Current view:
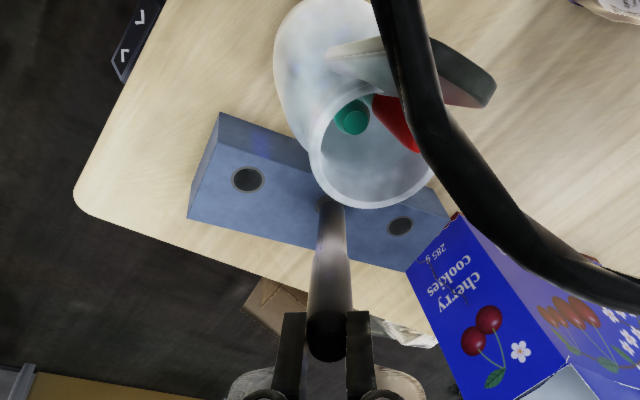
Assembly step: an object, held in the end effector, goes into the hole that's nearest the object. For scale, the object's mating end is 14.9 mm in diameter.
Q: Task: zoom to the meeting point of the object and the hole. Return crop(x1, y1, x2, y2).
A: crop(270, 170, 400, 300)
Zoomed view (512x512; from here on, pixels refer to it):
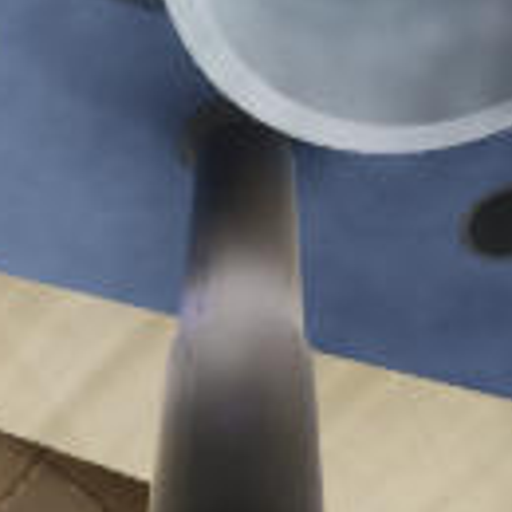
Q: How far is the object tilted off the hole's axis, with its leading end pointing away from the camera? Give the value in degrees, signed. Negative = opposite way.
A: 22
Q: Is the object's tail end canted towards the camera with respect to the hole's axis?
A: Yes
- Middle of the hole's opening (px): x=238, y=139
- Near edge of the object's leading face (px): x=234, y=117
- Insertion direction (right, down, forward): [-0.15, -0.63, 0.76]
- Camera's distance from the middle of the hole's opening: 24.6 cm
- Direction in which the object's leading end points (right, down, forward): [0.04, -0.34, 0.94]
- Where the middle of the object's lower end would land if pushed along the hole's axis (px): x=238, y=139
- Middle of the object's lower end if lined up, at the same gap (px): x=244, y=162
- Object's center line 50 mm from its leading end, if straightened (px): x=311, y=420
